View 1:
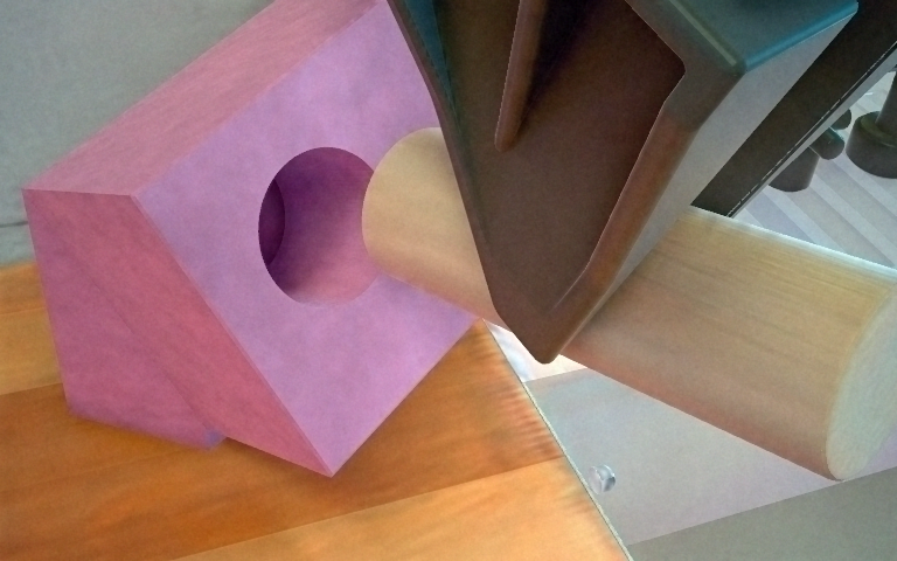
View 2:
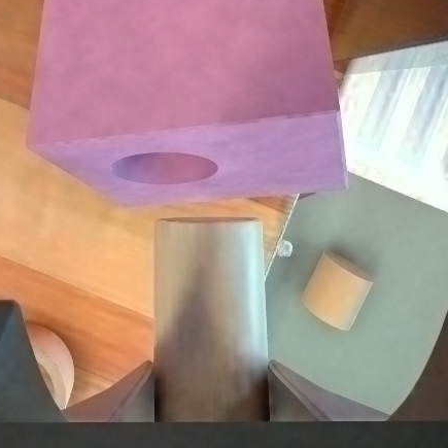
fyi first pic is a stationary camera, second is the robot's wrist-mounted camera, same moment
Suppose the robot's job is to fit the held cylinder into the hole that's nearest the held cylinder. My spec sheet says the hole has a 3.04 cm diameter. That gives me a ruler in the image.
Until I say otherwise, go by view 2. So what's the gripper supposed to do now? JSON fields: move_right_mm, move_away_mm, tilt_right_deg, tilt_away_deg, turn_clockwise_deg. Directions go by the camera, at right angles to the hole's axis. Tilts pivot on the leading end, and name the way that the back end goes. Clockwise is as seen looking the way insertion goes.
{"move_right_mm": -11.8, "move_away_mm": 1.0, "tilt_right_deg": 0, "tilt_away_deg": -14, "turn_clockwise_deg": 0}
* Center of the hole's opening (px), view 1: (328, 228)
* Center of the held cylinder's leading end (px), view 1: (419, 203)
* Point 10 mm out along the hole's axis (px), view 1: (359, 231)
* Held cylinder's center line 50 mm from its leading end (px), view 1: (639, 288)
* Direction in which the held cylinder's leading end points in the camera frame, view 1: [-0.70, -0.31, 0.65]
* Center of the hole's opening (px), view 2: (164, 169)
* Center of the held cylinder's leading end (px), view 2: (207, 218)
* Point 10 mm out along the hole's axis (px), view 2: (164, 205)
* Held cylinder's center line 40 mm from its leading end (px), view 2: (211, 384)
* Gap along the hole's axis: 13.9 mm
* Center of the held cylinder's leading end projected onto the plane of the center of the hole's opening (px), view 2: (206, 168)
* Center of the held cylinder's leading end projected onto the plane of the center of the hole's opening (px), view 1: (373, 201)
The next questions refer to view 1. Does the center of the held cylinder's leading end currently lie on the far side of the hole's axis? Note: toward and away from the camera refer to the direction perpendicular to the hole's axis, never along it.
Yes
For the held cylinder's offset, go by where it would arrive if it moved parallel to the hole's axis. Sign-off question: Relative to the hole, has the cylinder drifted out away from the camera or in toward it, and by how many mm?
Out away from the camera, 10.3 mm
